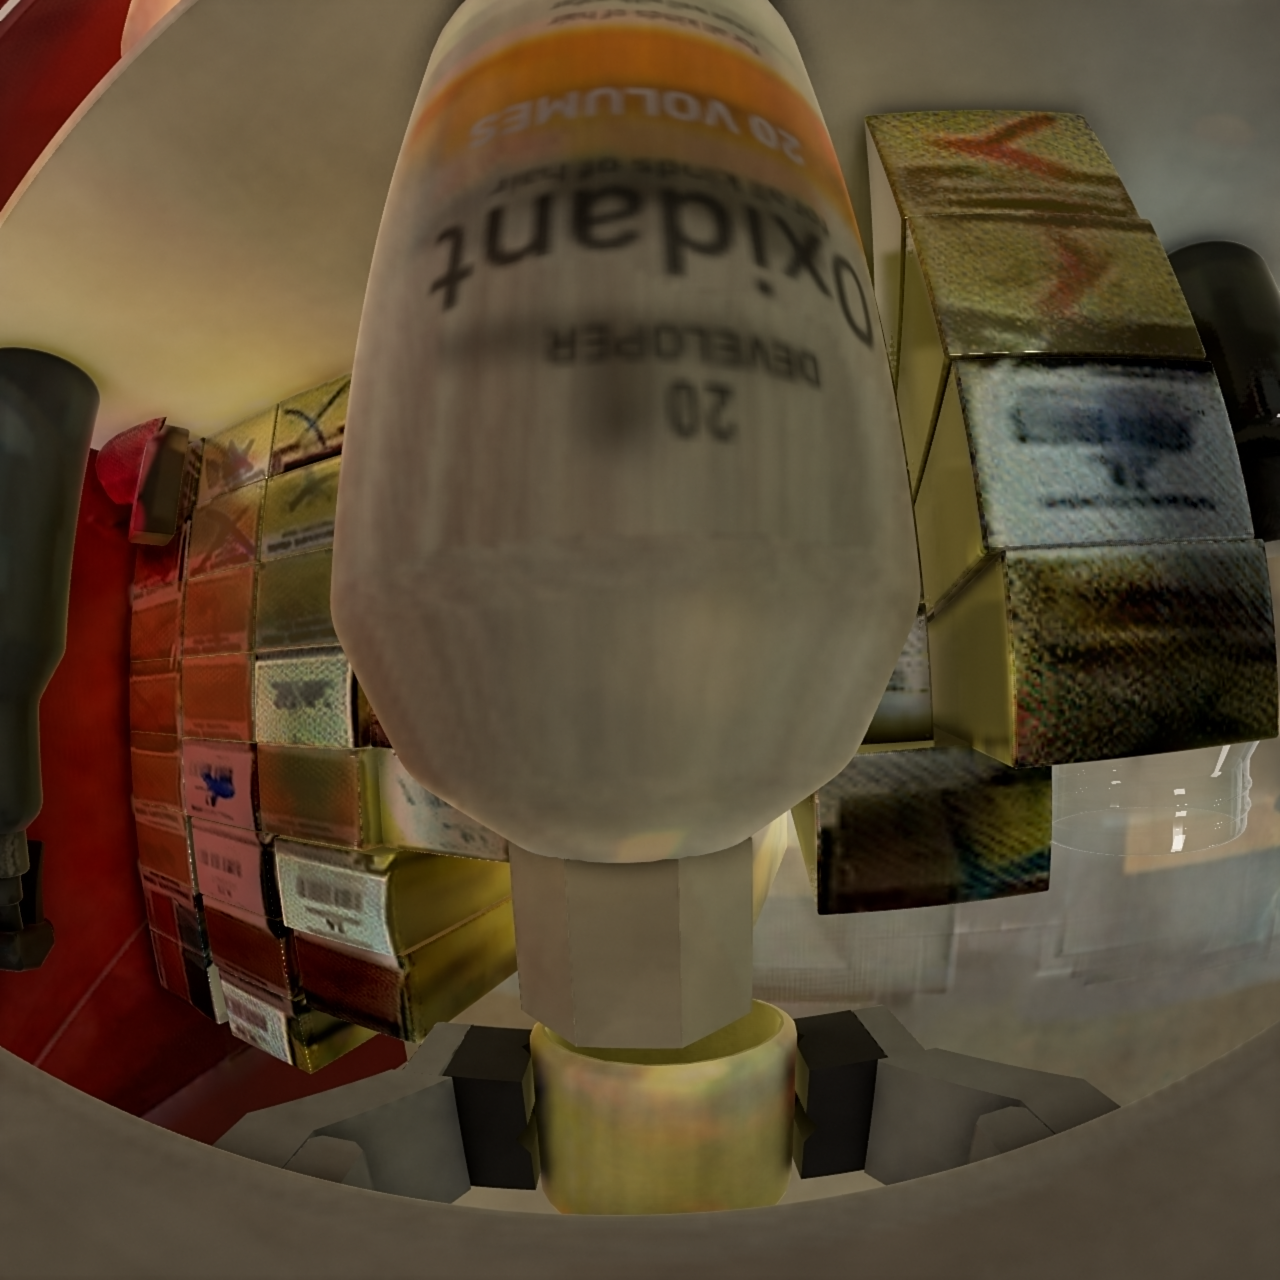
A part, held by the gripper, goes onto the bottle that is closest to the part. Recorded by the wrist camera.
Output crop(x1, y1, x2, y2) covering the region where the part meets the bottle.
crop(430, 810, 850, 1230)
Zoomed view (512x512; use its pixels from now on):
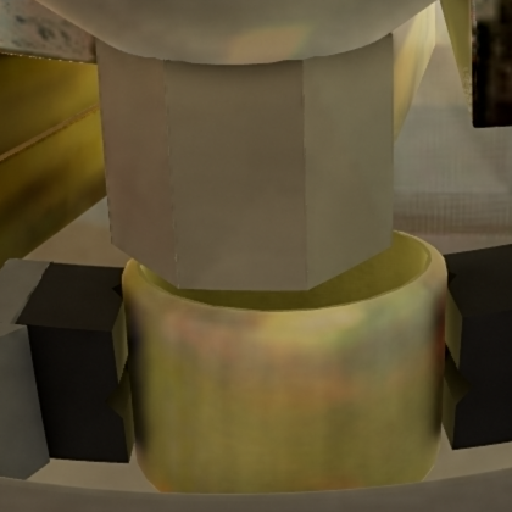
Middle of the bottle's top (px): [254, 225]
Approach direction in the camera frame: [-0.03, -0.99, 0.09]
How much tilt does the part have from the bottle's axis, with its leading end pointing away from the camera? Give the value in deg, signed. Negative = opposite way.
11
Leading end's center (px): [284, 259]
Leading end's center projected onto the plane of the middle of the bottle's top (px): [282, 212]
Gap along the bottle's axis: 5.7 mm
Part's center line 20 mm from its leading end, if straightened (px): [287, 399]
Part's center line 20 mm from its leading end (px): [287, 416]
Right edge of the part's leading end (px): [443, 247]
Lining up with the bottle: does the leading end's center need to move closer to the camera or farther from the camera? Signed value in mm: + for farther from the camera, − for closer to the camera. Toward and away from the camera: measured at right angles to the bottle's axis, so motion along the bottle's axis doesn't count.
-2.7
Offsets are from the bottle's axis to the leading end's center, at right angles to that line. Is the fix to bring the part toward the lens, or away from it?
Toward the lens, 2.7 mm.
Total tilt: 11°
